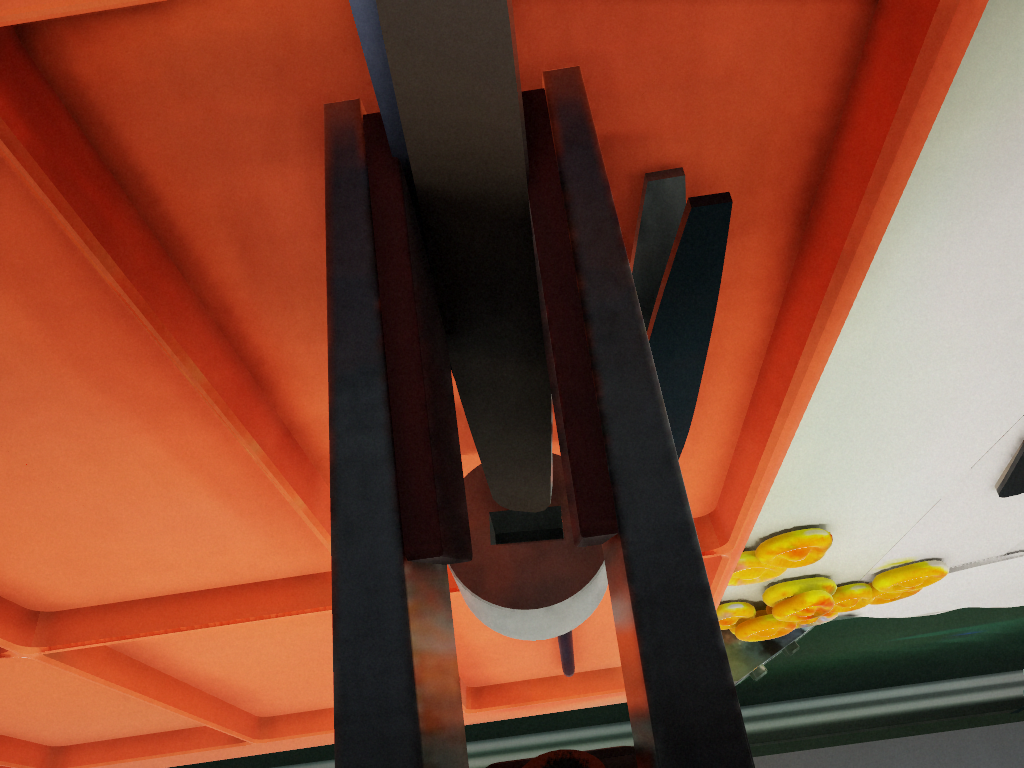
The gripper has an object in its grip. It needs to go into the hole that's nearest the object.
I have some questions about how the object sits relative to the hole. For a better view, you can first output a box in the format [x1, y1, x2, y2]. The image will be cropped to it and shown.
[440, 400, 610, 570]
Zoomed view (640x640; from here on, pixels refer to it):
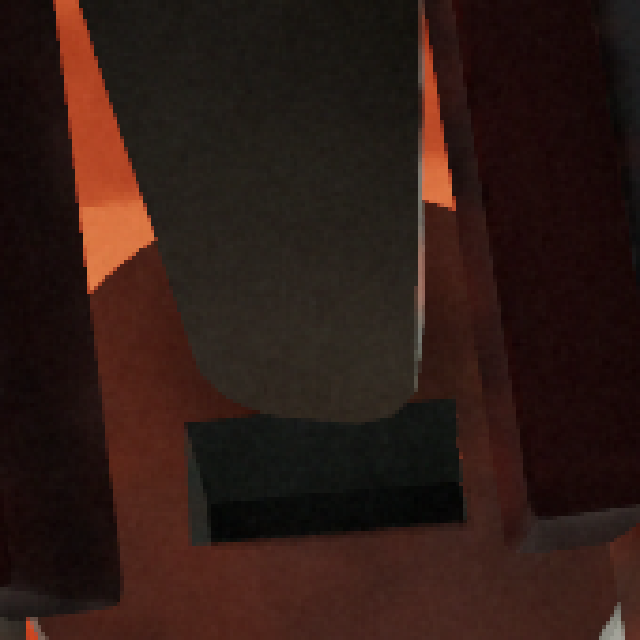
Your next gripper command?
Turn the object 11° counterclockwise, as seen from its tail end. Then push it straight in.
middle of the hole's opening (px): (323, 470)
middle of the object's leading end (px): (318, 386)
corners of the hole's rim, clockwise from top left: (184, 421), (454, 397), (467, 521), (190, 545)
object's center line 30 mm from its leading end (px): (252, 45)
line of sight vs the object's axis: 25°
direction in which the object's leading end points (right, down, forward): [0.09, 0.55, 0.83]
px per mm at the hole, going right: 20.6
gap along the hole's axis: 9.8 mm
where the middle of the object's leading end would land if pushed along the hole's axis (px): (333, 470)
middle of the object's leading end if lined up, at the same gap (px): (308, 387)
